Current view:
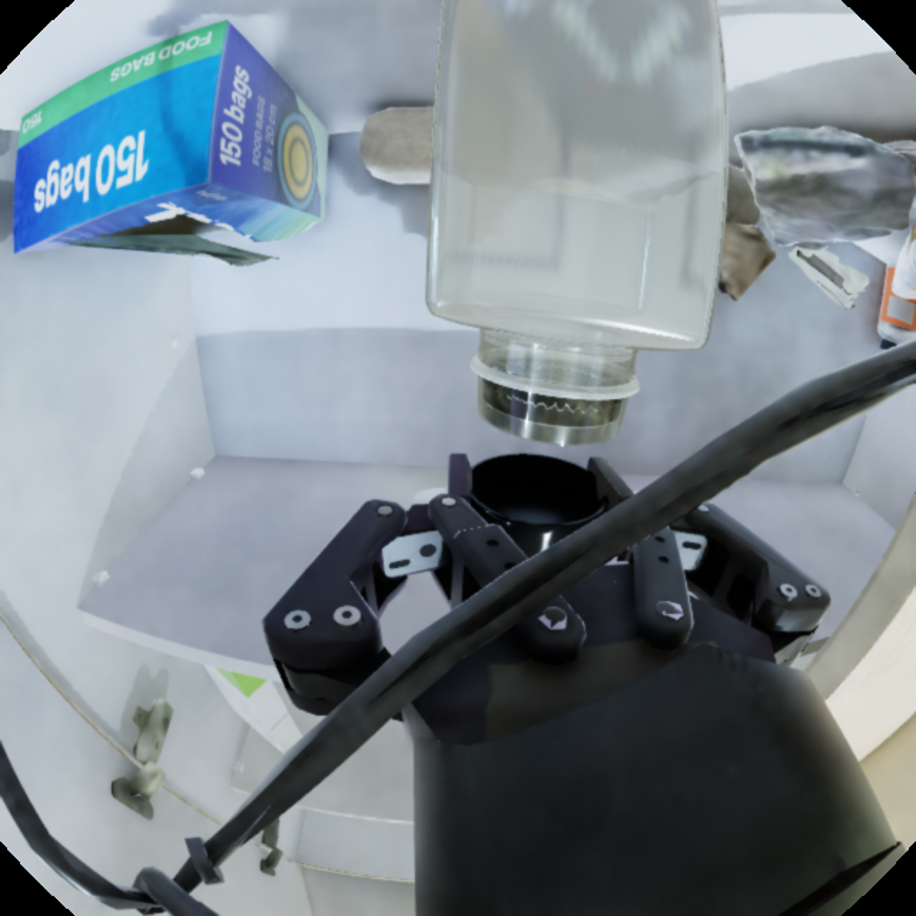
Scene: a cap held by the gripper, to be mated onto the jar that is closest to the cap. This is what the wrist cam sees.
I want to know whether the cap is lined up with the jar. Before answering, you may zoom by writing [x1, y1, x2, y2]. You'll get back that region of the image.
[350, 280, 660, 590]
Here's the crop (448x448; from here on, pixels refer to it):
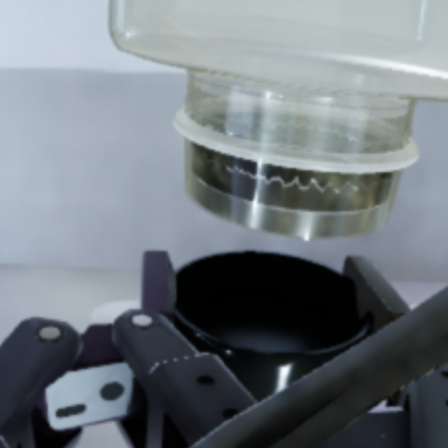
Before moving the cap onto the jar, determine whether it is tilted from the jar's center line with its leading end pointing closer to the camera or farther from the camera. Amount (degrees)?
Farther, 1°
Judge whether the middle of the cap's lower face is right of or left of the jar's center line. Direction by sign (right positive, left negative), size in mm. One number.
-0.6
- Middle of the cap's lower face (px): (270, 294)
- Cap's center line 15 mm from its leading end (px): (263, 343)
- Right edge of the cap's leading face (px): (375, 309)
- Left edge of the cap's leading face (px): (165, 279)
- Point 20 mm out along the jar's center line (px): (276, 271)
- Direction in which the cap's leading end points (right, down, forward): [0.03, -0.90, -0.43]
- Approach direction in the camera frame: [0.05, -0.89, -0.45]
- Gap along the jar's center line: 27.1 mm
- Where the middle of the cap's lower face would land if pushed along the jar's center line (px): (285, 194)
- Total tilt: 1°
